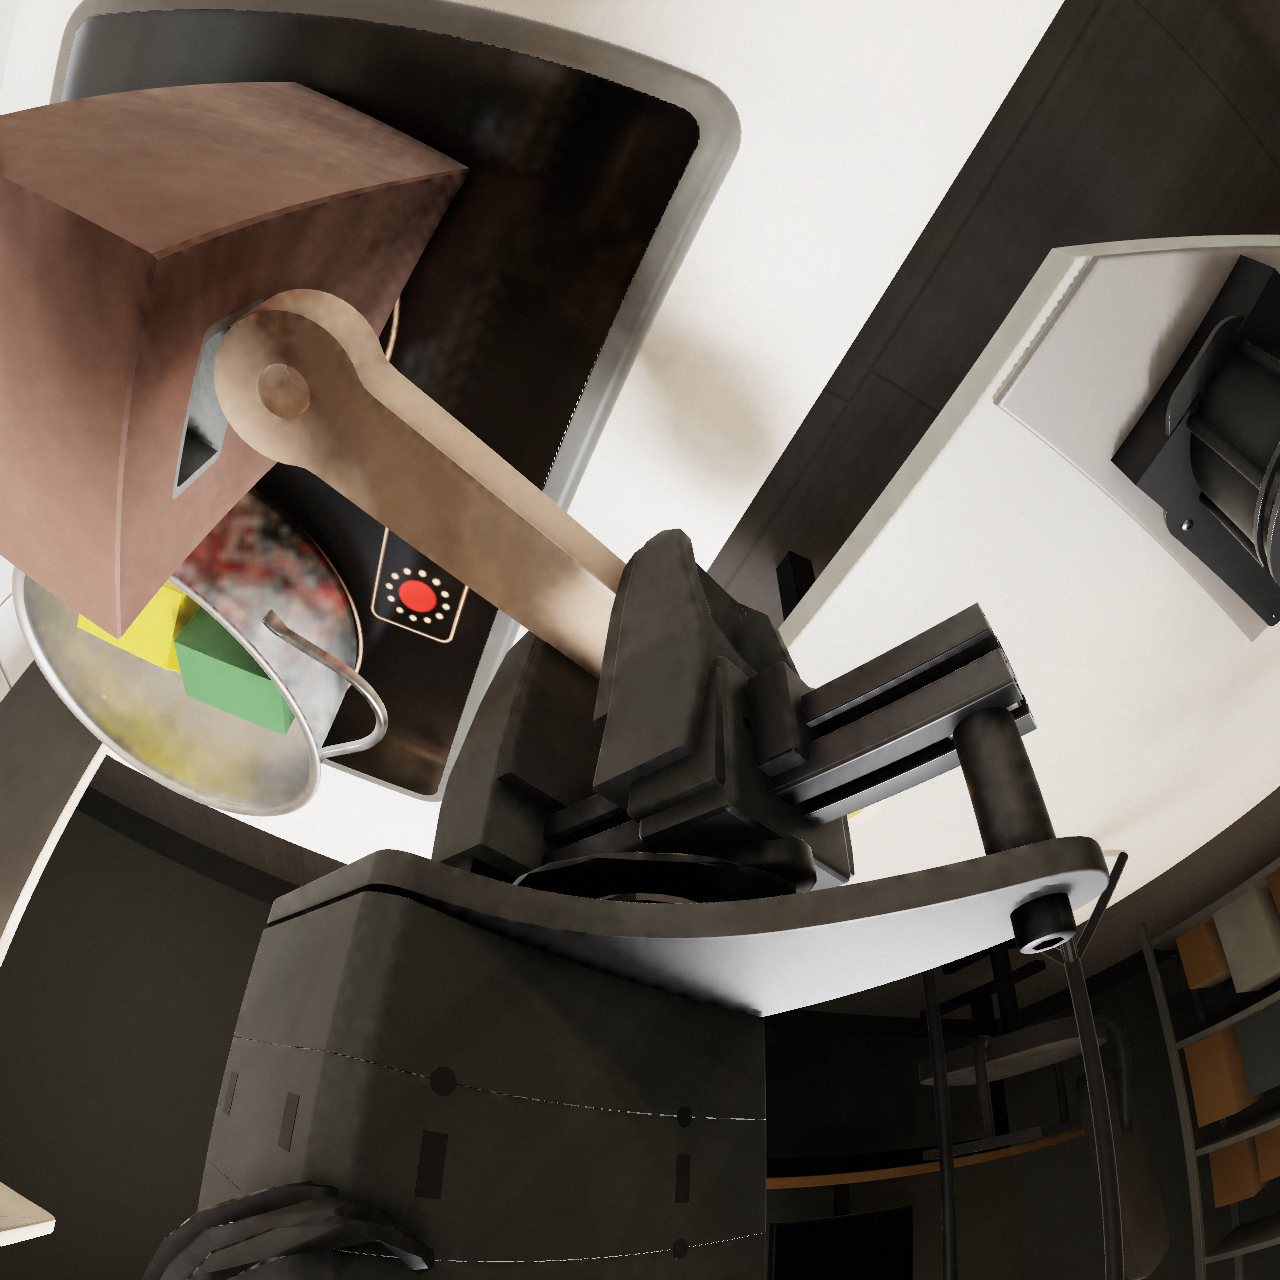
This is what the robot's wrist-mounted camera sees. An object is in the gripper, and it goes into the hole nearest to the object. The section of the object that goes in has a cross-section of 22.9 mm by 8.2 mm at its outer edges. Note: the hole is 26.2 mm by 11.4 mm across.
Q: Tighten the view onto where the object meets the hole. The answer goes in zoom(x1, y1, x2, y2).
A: zoom(40, 0, 830, 790)
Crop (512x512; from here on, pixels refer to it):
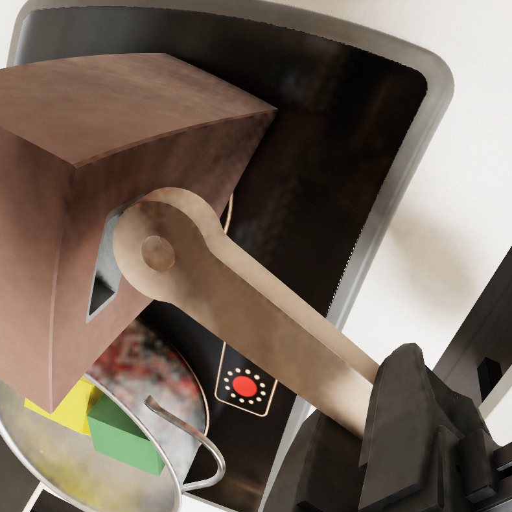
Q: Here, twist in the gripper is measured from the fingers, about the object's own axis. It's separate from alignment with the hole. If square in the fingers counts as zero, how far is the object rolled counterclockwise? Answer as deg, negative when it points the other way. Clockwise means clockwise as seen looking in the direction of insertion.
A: 3
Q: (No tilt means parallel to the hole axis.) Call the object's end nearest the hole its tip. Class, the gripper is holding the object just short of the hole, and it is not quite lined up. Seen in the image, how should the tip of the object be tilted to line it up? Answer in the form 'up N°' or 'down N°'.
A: down 6°
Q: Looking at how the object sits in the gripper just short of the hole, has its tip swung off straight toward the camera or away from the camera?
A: Its tip has swung 10° toward the camera.
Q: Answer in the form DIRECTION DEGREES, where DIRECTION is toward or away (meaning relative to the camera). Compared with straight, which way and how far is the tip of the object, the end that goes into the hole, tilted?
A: toward 10
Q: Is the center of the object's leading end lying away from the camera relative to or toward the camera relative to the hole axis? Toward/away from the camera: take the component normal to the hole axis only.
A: toward
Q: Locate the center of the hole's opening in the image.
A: (111, 260)
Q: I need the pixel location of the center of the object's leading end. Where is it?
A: (126, 213)
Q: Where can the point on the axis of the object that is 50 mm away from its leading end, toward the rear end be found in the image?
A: (307, 354)
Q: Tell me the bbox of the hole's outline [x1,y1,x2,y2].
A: [88, 201, 141, 317]
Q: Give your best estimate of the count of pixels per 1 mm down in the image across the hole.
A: 4.7
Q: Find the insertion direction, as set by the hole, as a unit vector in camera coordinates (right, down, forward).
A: [-0.80, -0.48, -0.35]
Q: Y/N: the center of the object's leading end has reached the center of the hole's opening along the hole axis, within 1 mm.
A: yes
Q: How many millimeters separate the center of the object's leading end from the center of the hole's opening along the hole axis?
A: 1 mm
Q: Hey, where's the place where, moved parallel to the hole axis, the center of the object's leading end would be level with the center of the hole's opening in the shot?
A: (124, 212)
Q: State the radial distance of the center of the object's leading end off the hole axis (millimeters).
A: 12 mm
